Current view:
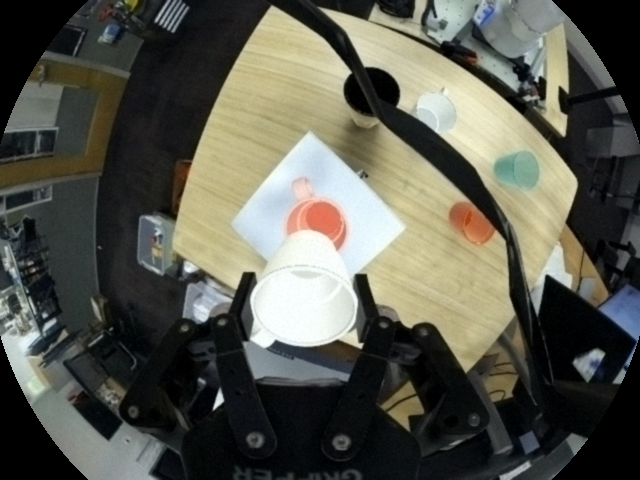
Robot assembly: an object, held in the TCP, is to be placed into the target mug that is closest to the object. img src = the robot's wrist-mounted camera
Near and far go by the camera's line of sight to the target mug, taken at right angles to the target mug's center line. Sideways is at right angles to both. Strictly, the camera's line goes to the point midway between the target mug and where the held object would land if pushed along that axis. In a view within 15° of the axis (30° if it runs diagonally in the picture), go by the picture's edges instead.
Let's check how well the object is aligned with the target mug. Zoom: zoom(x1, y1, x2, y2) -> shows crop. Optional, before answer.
zoom(230, 160, 420, 350)
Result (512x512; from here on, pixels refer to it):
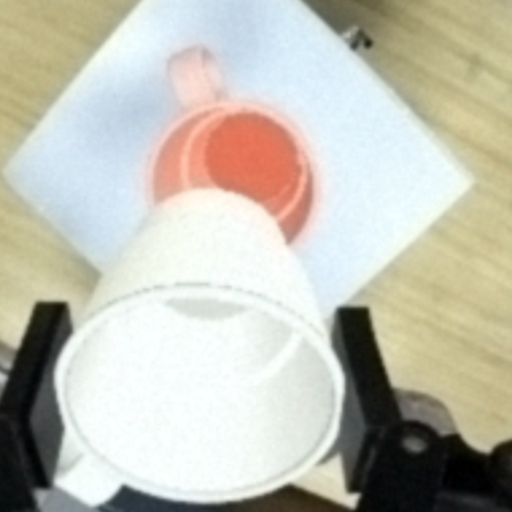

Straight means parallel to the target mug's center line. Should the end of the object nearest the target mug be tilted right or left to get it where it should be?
right

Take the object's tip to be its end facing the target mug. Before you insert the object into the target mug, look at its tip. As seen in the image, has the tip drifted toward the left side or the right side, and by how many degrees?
The left side, 11 degrees

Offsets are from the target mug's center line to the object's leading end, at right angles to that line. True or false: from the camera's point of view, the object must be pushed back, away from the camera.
False

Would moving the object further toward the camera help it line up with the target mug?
Yes

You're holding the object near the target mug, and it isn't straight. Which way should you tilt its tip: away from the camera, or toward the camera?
away

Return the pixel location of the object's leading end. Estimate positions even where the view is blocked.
x=209, y=258

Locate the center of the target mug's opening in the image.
x=230, y=189

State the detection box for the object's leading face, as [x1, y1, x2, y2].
[132, 186, 287, 322]

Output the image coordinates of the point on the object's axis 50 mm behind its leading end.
x=201, y=365

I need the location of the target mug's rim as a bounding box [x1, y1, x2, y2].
[151, 107, 312, 265]

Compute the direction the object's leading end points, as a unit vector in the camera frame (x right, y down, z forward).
[-0.01, -0.43, 0.90]

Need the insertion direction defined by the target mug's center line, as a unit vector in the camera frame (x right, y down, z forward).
[0.12, -0.26, 0.96]

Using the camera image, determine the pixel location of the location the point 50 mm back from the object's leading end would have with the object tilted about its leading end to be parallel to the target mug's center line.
x=171, y=331

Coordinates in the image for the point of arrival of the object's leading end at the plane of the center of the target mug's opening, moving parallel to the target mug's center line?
x=227, y=224

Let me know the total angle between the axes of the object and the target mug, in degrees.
13°
